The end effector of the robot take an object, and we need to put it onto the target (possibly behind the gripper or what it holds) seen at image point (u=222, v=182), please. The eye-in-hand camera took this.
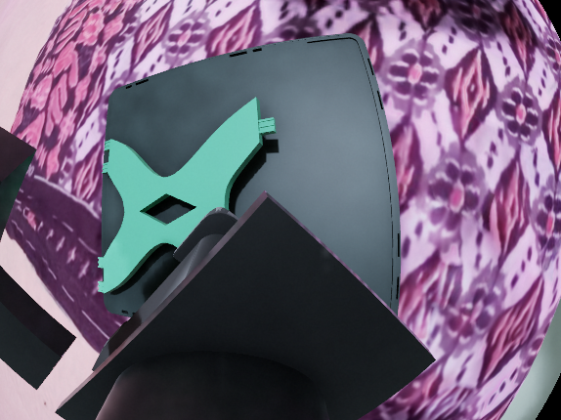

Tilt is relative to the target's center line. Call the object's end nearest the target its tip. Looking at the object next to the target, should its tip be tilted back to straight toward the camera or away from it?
Its tip should be tilted back away from the camera.
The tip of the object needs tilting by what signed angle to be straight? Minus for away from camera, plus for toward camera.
-6°
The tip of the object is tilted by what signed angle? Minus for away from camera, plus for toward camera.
+6°
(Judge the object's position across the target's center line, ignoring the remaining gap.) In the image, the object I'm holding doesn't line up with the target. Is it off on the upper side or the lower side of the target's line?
lower
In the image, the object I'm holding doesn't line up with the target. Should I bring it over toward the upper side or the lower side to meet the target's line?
upper
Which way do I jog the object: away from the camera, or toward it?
toward
